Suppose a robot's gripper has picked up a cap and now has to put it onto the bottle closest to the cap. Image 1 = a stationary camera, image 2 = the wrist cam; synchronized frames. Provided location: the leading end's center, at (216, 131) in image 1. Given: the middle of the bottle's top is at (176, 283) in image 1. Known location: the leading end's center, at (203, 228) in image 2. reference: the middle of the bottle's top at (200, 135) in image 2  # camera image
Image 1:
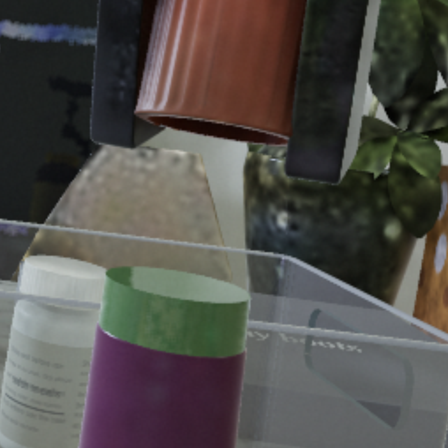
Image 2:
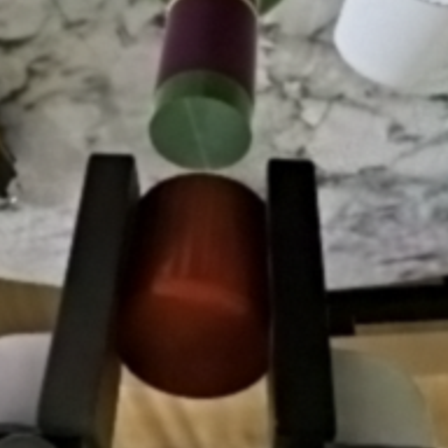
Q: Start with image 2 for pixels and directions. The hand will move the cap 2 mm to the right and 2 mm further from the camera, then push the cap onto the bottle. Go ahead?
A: Not yet. That move goes the wrong way. Swing the cap's rear end 8.5° further from the camera, pivoting on its leading end. Shift the cap 2 mm to the left and 2 mm further from the camera. Then slide it straight on.
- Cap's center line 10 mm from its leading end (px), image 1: (229, 64)
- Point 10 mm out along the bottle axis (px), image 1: (185, 215)
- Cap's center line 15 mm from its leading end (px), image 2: (197, 304)
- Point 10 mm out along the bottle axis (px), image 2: (195, 175)
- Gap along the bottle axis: 23 mm
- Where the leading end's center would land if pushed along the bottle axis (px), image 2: (211, 129)
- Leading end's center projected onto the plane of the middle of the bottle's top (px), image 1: (196, 284)
